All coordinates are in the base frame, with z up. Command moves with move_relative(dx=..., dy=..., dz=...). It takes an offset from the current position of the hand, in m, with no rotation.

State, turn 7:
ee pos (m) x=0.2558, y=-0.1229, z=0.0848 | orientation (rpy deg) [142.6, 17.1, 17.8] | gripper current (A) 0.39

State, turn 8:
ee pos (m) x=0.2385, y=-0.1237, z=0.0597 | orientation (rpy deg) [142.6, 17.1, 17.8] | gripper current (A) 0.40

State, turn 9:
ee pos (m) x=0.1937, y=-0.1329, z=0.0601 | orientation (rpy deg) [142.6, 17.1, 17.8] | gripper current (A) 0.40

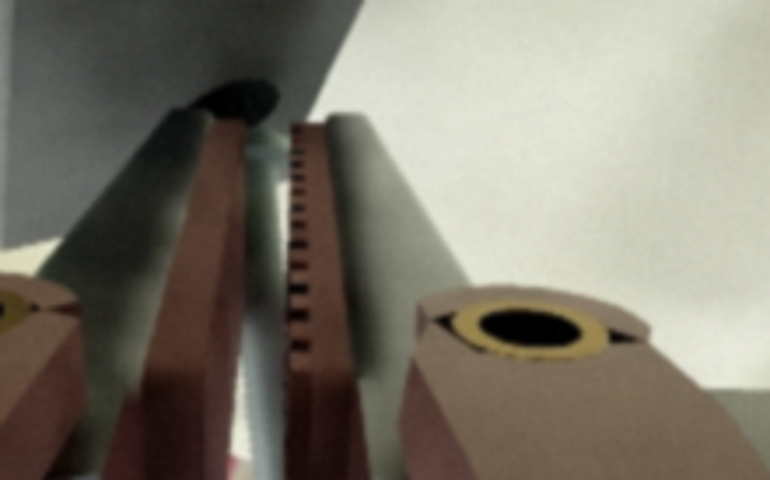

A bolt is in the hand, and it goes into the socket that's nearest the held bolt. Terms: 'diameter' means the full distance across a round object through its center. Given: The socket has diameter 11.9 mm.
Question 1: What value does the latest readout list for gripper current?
0.40 A
